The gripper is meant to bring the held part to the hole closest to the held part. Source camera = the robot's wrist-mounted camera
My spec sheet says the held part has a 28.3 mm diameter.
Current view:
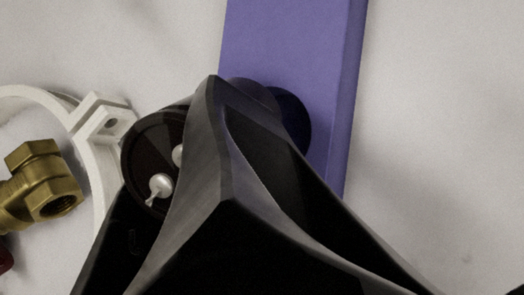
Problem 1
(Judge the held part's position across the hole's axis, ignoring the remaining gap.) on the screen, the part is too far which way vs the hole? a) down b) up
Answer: b

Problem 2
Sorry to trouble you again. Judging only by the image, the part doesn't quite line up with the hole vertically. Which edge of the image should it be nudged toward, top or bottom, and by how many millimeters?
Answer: Bottom, 2 mm

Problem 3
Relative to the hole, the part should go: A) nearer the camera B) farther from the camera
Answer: A

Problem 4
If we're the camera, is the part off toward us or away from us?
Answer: away from us

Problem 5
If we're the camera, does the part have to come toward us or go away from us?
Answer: toward us

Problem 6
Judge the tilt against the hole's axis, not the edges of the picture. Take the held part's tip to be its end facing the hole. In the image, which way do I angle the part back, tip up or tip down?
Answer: Tip down

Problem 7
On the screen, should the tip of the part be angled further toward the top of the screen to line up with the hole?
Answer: No

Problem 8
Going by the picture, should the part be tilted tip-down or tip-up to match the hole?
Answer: tip-down

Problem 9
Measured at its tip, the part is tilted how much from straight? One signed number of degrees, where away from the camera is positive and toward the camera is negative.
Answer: +12°

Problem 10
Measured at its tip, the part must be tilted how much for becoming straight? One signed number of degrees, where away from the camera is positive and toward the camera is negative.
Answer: -12°

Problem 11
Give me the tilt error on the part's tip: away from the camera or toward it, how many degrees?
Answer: Away from the camera, 12°
